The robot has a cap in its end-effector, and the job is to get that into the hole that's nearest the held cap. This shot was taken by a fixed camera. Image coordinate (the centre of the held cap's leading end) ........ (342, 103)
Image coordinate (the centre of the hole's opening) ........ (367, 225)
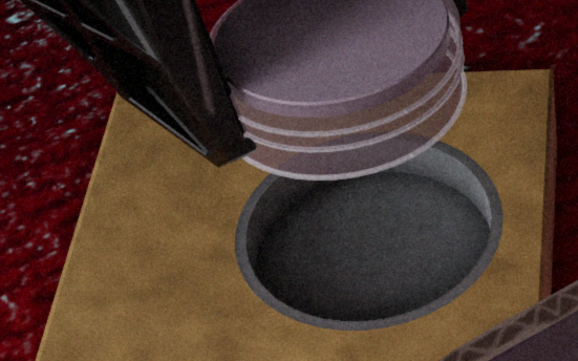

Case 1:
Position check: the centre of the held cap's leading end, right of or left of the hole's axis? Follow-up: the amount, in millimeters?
left, 0.3 mm

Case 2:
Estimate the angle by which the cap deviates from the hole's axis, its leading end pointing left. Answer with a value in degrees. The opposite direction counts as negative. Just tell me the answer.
1

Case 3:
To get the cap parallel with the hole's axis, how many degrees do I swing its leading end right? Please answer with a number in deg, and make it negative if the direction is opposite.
1

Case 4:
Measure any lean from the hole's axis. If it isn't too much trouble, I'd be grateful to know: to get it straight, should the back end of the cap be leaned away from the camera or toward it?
Toward

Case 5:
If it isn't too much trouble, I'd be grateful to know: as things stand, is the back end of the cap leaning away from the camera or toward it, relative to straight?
Away
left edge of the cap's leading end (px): (219, 125)
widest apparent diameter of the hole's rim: 247 px
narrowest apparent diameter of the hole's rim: 178 px
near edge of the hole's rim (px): (384, 318)
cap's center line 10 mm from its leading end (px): (333, 49)
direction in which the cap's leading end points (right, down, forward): [0.17, 0.71, 0.68]
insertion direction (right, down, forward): [0.17, 0.65, 0.74]

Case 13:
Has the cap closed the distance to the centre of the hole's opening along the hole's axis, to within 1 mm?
no
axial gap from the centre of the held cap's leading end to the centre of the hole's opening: 28.4 mm
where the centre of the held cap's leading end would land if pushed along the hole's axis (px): (366, 228)
